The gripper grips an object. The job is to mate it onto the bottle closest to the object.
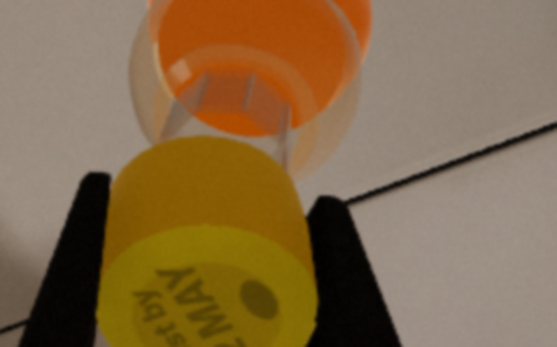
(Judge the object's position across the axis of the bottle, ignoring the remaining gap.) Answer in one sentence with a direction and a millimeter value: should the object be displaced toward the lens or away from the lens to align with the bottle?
It should be displaced 5.4 mm away from the lens.
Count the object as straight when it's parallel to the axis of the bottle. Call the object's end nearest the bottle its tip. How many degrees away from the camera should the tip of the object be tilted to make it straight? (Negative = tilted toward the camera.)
6°
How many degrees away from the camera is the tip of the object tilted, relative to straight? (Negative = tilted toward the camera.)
-6°
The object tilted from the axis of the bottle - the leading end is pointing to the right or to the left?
left
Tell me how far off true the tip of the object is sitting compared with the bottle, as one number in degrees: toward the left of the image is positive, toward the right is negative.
11°
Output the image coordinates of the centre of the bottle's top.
[222, 163]
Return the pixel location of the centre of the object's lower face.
[202, 215]
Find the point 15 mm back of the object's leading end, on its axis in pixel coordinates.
[205, 295]
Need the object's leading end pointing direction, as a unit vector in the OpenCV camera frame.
[0.04, -0.45, 0.89]
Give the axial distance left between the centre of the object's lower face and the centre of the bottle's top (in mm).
25.3 mm
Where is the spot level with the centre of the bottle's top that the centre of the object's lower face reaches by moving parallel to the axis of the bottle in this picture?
[223, 133]
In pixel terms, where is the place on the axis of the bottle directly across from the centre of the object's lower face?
[202, 249]
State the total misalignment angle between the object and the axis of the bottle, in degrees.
12°
